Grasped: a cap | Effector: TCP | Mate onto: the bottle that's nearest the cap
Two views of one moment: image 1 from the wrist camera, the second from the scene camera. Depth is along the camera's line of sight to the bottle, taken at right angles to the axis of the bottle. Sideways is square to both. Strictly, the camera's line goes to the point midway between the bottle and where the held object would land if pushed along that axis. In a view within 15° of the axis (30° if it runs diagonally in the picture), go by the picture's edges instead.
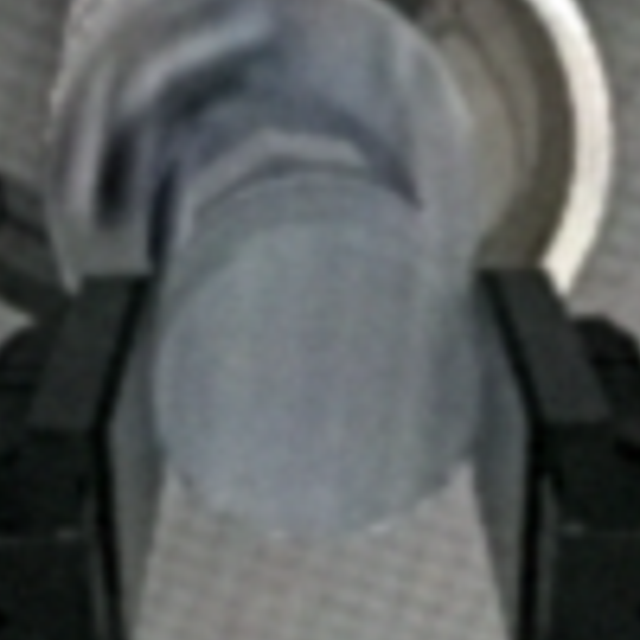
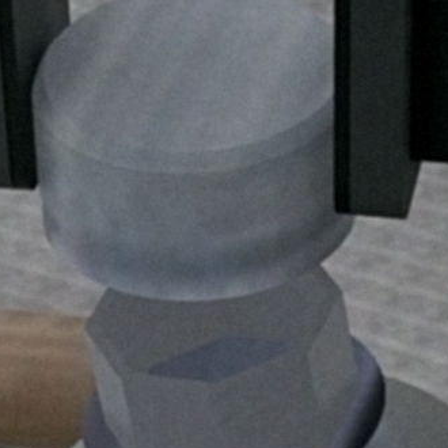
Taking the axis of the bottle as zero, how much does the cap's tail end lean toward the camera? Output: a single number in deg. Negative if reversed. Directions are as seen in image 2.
-1
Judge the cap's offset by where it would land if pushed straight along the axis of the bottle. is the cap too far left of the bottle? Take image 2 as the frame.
no
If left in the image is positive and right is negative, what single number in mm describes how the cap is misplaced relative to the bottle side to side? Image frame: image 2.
-0.7 mm
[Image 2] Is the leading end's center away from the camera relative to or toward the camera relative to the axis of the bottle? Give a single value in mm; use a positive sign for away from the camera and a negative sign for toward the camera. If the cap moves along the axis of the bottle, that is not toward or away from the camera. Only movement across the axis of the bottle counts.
2.5
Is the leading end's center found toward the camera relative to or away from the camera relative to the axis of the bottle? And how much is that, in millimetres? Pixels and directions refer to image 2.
Away, 2.5 mm
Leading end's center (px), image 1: (314, 327)
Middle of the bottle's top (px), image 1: (300, 271)
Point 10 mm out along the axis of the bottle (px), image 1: (312, 299)
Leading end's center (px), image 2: (199, 205)
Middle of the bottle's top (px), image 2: (212, 309)
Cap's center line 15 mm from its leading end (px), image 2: (193, 79)
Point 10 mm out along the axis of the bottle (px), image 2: (196, 231)
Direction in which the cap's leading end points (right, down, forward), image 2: [0.10, 0.77, 0.63]
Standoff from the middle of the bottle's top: 11.2 mm
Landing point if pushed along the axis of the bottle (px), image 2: (216, 292)
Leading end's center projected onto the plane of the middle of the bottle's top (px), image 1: (301, 295)
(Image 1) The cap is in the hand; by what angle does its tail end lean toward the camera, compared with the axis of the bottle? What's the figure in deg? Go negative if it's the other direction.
-1
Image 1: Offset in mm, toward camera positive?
-2.4 mm
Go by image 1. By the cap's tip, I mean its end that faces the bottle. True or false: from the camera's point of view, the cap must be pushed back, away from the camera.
False
